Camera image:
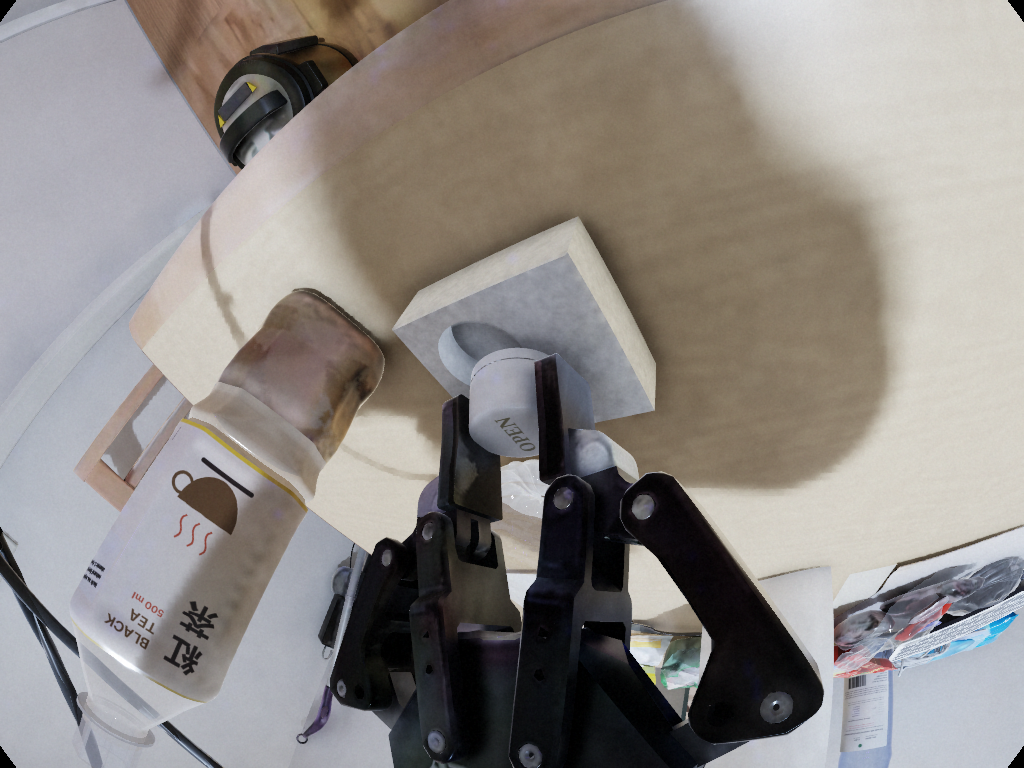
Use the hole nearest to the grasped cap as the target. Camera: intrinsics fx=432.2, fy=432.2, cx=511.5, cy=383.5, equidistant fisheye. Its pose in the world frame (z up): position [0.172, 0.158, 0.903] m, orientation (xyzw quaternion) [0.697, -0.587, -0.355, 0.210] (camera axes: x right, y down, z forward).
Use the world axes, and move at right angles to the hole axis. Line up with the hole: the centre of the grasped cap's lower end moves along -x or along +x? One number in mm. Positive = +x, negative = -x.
2
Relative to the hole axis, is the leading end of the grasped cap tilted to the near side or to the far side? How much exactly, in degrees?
1.3° to the near side
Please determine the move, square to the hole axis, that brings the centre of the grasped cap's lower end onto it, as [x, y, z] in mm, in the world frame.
[2.1, 13.7, 0.0]
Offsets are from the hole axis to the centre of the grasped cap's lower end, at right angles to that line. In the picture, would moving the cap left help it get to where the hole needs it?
Yes
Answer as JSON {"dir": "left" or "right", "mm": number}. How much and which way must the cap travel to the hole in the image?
{"dir": "left", "mm": 14}
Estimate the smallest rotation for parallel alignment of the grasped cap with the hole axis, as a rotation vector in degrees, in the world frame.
[-13, 4, 0]
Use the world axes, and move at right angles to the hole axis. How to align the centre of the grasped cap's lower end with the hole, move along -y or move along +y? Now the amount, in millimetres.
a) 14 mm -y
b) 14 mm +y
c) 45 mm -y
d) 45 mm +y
b
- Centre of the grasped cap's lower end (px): (518, 380)
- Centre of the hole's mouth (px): (482, 358)
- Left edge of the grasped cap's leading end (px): (471, 371)
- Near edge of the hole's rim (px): (493, 325)
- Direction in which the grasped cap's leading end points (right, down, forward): [0.03, -0.79, 0.62]
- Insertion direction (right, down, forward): [0.25, -0.71, 0.66]
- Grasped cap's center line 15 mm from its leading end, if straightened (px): (506, 414)
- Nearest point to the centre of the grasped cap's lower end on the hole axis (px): (478, 366)
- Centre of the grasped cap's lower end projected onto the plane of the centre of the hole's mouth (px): (521, 371)
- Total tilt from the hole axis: 13.7°
